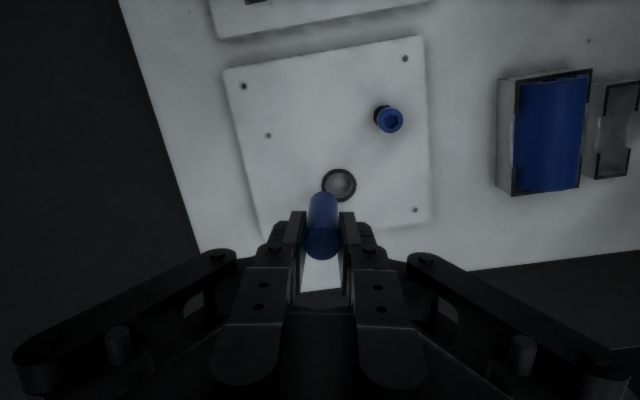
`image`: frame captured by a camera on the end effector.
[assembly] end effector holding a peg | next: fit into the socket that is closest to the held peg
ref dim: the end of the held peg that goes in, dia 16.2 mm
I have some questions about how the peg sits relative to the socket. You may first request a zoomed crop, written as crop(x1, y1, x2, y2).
crop(260, 150, 390, 280)
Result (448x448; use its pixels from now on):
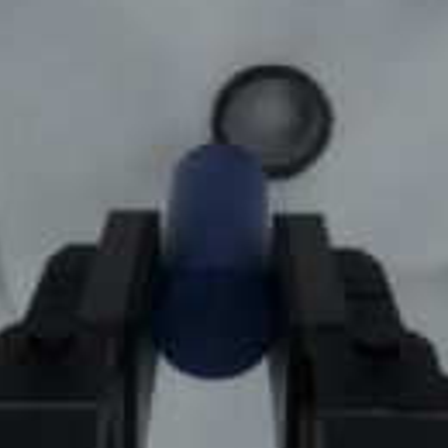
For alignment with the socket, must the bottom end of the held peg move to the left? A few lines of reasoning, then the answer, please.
Leading end at (219, 187), socket at (272, 123)
Gap along the axis ≈ 19.1 mm
Pushed straight in, it lands at (219, 147)
Its miss has a component of 54.3 px to the left
Scale that way ≈ 5.53 px/mm
Offset = 54.3 / 5.53 = 9.8 mm
Answer: no
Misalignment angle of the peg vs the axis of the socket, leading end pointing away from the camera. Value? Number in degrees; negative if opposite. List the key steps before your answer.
Leading end at (219, 187)
30 mm back along its center line: (215, 260)
If it were straight, that would be at (218, 265)
The difference has a component of 4.9 px nearer to the camera
At about 6.34 px/mm, that's 4.9 / 6.34 = 0.8 mm
Its back end leans asin(0.8 / 30) = 2° that way, so its leading end points further from the camera
Answer: +2
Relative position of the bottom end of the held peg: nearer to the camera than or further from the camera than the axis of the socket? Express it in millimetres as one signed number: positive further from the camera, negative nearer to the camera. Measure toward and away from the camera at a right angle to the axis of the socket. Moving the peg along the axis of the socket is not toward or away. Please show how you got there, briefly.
Leading end at (219, 187), socket at (272, 123)
Gap along the axis ≈ 19.1 mm
Pushed straight in, it lands at (219, 147)
Its miss has a component of 21.1 px further from the camera
Scale that way ≈ 5.21 px/mm
Offset = 21.1 / 5.21 = 4.0 mm
Answer: +4.0
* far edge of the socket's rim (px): (274, 168)
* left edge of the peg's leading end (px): (170, 189)
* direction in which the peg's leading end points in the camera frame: [0.03, -0.34, 0.94]
